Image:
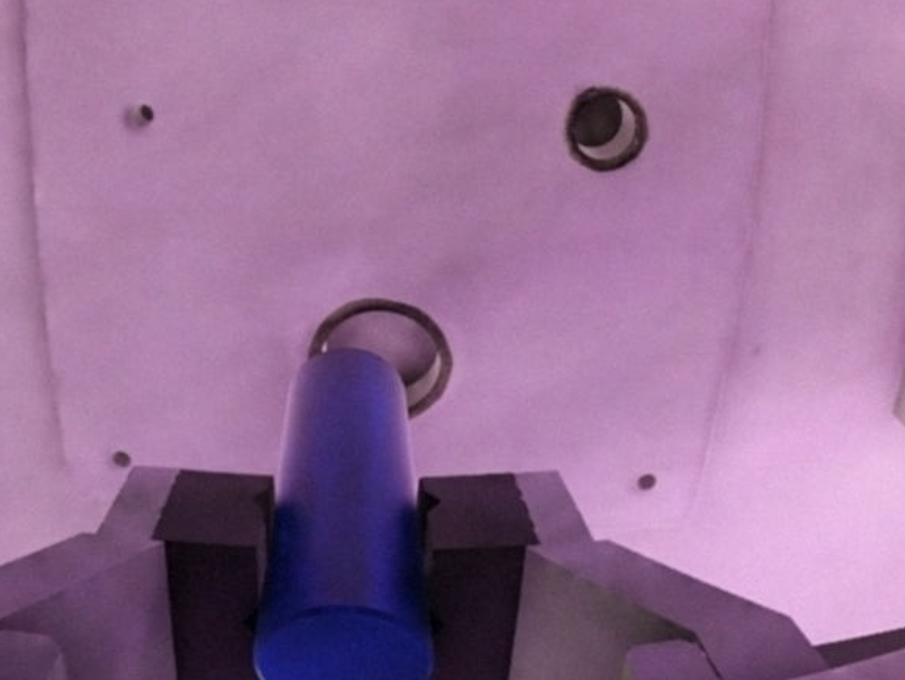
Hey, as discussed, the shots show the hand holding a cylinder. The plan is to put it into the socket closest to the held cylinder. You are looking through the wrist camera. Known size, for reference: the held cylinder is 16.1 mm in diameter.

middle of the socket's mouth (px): (380, 365)
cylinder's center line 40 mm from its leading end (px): (343, 599)
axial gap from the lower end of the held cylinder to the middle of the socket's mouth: 1.50 cm
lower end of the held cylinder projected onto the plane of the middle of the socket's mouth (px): (355, 348)
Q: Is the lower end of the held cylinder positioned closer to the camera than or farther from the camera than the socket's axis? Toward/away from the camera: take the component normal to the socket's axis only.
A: closer
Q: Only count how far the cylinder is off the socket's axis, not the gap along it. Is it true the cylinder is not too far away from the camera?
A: Yes
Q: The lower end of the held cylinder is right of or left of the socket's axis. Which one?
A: left
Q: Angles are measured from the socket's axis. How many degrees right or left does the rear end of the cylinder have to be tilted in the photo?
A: 4° left.
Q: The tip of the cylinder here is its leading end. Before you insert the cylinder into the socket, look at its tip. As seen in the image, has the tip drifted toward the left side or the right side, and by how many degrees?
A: The left side, 4 degrees
